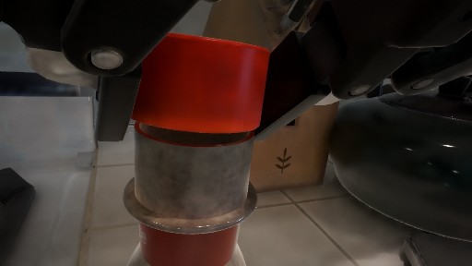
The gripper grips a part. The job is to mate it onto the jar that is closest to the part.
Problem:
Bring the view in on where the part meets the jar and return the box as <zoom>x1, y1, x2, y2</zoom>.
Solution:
<zoom>40, 0, 290, 250</zoom>
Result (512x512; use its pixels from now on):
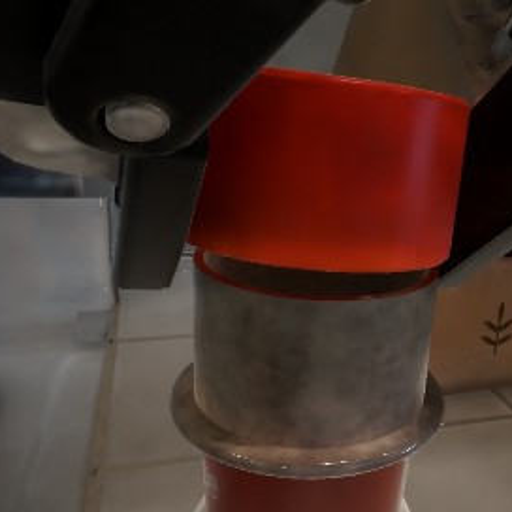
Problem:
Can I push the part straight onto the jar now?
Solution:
Not yet. Tilt the part's back end 4.0° nearer to the camera, pivoting on its lower end. Move the part 0.08 cm to the right and 0.22 cm nearer to the camera. Then guide it straight on.
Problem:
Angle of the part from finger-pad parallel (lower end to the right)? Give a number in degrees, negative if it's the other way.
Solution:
1.2
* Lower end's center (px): [315, 238]
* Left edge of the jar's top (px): [194, 250]
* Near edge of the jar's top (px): [317, 301]
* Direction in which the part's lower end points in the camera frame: [-0.12, 0.97, 0.23]
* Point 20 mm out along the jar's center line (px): [327, 126]
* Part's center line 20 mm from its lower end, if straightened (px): [323, 108]
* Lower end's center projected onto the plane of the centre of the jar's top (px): [315, 253]
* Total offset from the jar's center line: 0.23 cm
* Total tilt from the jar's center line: 4.4°
